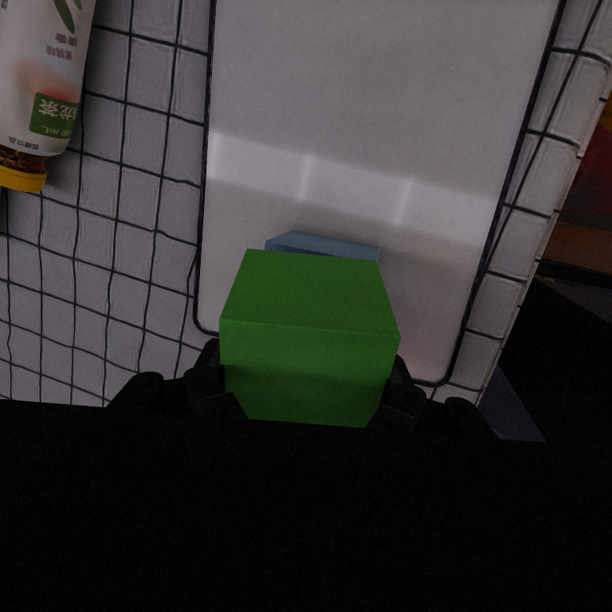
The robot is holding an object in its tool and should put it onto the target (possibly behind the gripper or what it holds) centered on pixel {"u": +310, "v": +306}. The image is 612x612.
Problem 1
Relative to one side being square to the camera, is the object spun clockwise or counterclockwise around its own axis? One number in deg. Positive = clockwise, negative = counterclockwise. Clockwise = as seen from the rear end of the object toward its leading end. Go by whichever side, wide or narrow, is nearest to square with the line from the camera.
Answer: 3.4
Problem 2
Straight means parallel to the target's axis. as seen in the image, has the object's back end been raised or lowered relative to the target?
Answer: it's been lowered.
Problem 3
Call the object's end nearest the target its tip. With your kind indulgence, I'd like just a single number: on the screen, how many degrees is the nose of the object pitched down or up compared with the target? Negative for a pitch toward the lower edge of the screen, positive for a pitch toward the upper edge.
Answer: +14.5°
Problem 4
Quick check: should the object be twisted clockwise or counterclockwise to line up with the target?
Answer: clockwise
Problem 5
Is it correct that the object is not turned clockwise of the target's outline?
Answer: Yes
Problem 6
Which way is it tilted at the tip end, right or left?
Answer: left
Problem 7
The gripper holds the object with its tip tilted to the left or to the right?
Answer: The tip is tilted to the left.
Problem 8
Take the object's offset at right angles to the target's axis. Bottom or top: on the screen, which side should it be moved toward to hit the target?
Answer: bottom
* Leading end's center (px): (306, 307)
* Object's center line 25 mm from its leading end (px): (305, 332)
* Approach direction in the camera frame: [0.21, -0.29, 0.93]
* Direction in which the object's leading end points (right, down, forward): [0.02, -0.52, 0.85]
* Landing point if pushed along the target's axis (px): (311, 300)
